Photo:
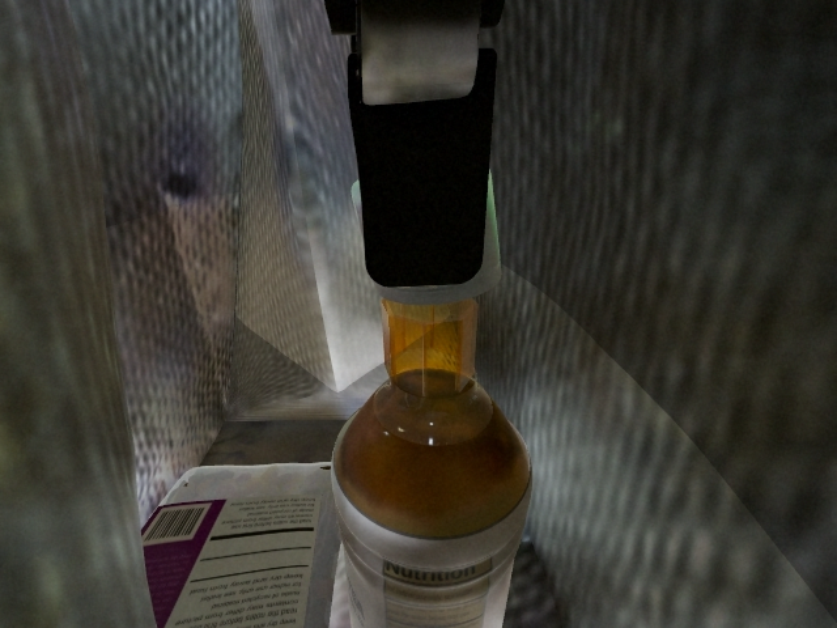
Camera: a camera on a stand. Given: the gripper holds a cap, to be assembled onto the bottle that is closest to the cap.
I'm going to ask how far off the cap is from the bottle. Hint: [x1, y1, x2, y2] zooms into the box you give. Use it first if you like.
[300, 180, 530, 410]
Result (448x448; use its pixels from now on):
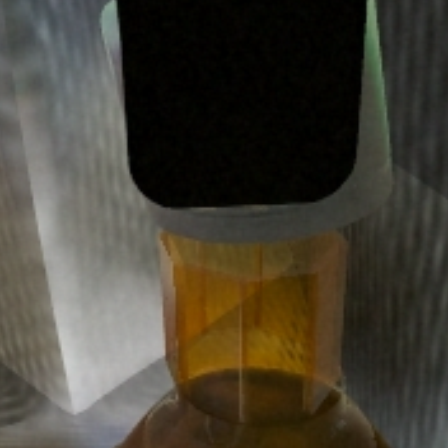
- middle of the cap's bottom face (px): (267, 190)
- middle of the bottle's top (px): (251, 237)
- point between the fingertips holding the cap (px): (231, 142)
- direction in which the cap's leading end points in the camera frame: [0.14, 0.88, 0.46]
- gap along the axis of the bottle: 8.4 mm
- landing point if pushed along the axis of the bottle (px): (266, 250)
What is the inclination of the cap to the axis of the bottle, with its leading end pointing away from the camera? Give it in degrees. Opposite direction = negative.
1
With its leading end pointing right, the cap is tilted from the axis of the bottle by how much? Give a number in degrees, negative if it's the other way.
7
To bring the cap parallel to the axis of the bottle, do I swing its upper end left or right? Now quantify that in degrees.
right, 7 degrees
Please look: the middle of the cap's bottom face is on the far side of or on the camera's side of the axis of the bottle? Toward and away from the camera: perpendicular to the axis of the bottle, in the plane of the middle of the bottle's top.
camera's side
